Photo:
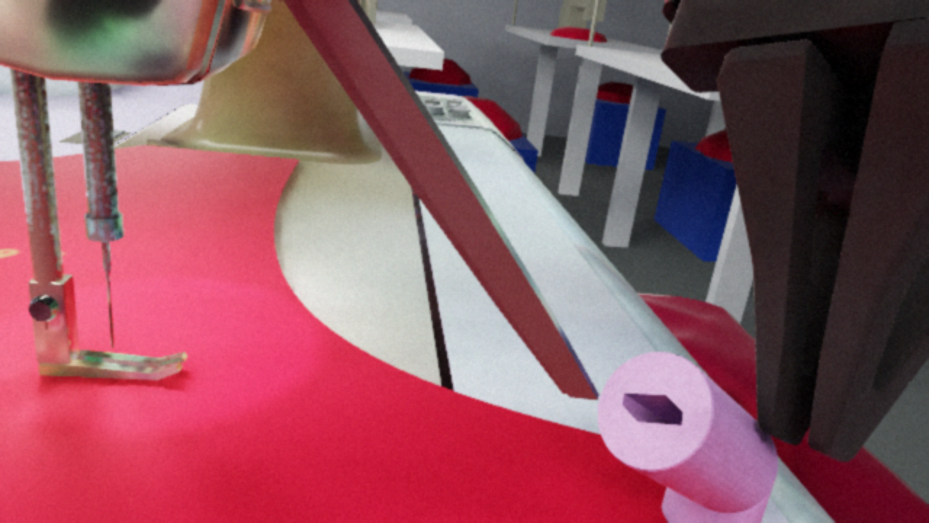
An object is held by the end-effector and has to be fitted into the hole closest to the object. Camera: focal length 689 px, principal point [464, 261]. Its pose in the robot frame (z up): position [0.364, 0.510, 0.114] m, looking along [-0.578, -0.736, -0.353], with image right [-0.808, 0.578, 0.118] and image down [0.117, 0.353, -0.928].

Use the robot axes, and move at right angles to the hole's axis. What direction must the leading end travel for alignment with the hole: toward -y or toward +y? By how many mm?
-y, 1.1 mm

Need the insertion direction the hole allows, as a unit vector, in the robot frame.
[-0.82, 0.00, -0.57]

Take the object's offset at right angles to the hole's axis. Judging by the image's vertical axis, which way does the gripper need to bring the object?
Up

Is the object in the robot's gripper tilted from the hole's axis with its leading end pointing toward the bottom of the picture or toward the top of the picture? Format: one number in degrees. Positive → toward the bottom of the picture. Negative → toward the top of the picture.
9.9

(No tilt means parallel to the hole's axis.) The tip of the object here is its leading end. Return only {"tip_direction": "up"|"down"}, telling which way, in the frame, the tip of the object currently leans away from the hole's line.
{"tip_direction": "down"}

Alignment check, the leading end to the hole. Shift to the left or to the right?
Right

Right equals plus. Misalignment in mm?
-2.6 mm

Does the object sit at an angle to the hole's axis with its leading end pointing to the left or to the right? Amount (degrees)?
Left, 9.8°

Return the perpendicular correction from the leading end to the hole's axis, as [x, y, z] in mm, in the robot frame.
[-2.8, -1.1, 4.0]

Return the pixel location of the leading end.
[581, 394]

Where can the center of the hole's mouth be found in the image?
[651, 408]

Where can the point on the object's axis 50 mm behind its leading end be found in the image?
[440, 183]

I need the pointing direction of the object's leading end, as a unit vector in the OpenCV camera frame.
[0.44, 0.62, 0.65]

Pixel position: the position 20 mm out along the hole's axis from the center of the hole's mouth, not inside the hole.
[603, 374]

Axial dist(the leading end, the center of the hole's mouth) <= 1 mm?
No

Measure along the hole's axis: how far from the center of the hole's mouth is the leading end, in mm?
23.7 mm

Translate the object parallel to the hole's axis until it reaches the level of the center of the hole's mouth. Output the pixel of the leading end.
[641, 433]

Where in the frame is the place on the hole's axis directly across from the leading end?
[592, 366]

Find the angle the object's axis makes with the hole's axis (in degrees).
14.0°
